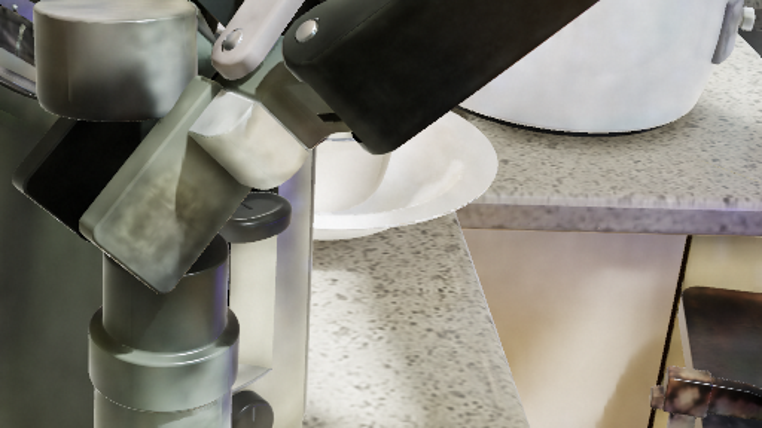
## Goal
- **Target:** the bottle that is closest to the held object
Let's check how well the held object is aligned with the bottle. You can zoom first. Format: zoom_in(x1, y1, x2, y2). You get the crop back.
zoom_in(0, 0, 370, 370)
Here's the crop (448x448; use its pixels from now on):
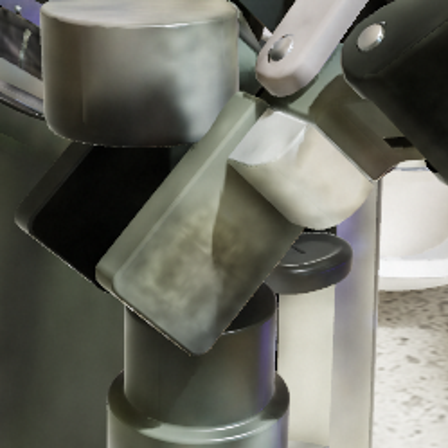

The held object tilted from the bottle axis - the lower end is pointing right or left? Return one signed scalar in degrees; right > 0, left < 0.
2

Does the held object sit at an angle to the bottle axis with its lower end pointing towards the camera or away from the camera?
towards

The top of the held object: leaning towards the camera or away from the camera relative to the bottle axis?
away

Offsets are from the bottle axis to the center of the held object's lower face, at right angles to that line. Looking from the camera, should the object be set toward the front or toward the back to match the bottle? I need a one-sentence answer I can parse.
It should be set toward the front.

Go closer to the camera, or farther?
Closer.

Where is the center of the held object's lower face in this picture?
(142, 125)

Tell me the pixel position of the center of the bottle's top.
(201, 297)

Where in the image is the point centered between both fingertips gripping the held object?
(103, 289)

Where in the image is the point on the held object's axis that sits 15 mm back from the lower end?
(140, 31)

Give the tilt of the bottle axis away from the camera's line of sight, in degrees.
62 degrees

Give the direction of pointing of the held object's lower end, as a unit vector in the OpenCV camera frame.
[-0.04, 0.95, 0.31]

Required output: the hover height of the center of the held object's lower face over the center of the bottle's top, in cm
2.65 cm

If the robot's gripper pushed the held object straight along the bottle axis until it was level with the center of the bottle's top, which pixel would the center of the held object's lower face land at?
(142, 273)
